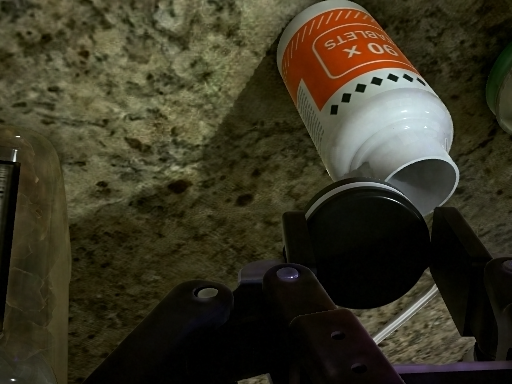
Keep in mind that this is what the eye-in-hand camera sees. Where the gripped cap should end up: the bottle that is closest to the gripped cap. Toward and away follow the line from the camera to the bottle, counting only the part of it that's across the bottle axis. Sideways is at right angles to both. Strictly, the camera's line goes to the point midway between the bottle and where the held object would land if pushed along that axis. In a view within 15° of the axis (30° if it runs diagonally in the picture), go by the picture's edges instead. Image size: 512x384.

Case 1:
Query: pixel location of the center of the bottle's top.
(417,190)
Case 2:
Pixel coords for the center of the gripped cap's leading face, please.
(356,235)
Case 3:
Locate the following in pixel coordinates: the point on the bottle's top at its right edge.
(458,168)
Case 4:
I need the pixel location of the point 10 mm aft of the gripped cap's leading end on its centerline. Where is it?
(363,248)
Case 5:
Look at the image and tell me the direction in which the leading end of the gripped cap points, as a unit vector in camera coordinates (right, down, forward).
[-0.03, -0.32, 0.95]
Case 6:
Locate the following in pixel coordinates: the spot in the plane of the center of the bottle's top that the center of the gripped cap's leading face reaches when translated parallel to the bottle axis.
(340,201)
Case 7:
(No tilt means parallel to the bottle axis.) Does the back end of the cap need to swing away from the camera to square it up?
Yes
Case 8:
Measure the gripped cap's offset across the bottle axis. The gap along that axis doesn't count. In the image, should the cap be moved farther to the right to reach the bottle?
Yes
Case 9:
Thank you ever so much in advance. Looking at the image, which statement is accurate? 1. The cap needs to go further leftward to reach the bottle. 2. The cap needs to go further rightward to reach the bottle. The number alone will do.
2
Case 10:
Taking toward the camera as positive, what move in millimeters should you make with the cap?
-14.5 mm
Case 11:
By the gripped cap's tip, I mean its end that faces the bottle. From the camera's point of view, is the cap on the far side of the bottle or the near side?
The near side
